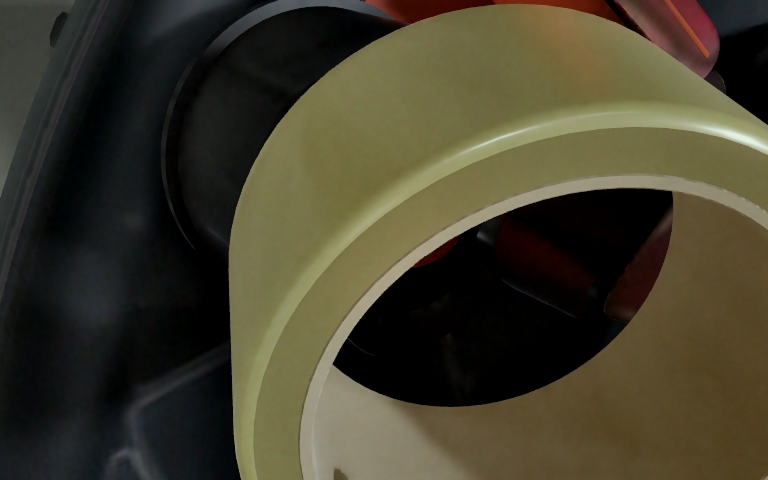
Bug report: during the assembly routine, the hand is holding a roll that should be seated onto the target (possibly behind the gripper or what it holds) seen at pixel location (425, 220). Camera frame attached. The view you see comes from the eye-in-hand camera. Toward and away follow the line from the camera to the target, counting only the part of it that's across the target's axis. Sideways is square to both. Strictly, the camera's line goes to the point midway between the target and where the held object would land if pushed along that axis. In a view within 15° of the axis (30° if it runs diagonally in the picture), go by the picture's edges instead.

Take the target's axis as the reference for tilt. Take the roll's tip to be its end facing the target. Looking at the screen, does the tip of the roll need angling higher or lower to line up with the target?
Lower
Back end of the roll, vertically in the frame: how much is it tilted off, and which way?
19°, down
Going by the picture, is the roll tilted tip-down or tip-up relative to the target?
tip-up
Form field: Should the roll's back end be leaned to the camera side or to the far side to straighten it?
The back end should be leaned 11° to the far side.
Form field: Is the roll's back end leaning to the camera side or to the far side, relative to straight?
The back end leans 11° to the camera side.
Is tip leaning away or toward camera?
away
